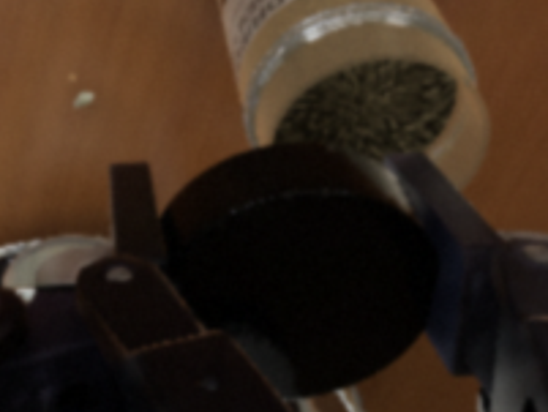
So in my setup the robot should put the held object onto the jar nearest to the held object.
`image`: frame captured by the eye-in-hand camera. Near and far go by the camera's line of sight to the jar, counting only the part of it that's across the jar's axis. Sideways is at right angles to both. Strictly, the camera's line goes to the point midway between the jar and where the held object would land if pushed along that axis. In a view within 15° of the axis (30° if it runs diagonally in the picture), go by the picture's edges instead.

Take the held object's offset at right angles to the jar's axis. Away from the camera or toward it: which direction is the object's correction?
Toward the camera.

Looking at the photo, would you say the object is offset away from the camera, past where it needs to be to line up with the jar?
Yes

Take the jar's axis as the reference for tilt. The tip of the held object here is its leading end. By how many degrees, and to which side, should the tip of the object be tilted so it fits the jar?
3° to the right

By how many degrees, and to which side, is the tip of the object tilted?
3° to the left
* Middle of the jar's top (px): [375, 148]
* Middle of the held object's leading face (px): [281, 251]
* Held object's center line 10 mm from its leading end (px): [295, 294]
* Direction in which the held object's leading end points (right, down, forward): [-0.05, -0.51, 0.86]
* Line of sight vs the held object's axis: 44°
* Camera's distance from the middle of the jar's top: 17.3 cm
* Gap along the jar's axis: 17.3 mm
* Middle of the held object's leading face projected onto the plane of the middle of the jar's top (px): [266, 184]
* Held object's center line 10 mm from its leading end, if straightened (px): [292, 295]
